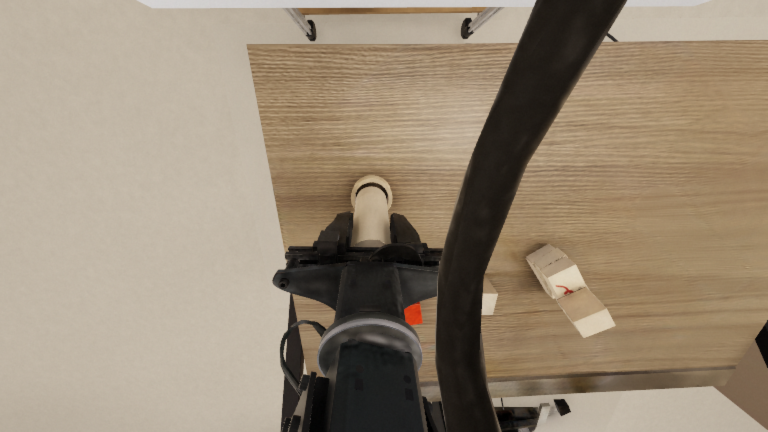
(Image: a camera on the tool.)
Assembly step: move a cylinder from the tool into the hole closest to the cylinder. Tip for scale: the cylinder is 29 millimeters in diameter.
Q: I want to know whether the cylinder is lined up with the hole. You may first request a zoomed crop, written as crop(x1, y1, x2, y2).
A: crop(320, 140, 430, 250)
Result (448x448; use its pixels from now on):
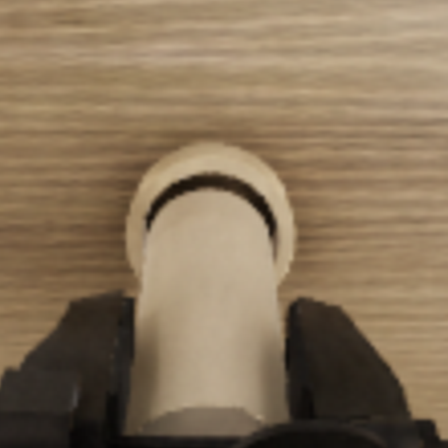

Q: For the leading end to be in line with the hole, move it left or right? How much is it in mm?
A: 0.3 mm right

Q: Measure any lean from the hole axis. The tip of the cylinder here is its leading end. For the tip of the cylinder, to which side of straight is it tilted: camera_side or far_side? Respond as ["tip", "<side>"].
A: ["tip", "camera_side"]

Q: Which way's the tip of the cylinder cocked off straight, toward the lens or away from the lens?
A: Toward

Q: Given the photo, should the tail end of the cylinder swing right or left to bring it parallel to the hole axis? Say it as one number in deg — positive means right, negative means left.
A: -1
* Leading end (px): (209, 246)
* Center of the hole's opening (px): (210, 239)
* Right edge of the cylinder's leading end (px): (270, 248)
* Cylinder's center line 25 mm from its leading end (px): (208, 294)
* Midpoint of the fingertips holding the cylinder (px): (208, 346)
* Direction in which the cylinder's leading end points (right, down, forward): [-0.04, -0.47, 0.88]

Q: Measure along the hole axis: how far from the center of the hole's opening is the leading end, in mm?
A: Unclear at this size: probably 0 to 17 mm. A closer look would help.
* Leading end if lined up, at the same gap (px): (210, 246)
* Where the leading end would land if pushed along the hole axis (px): (209, 240)
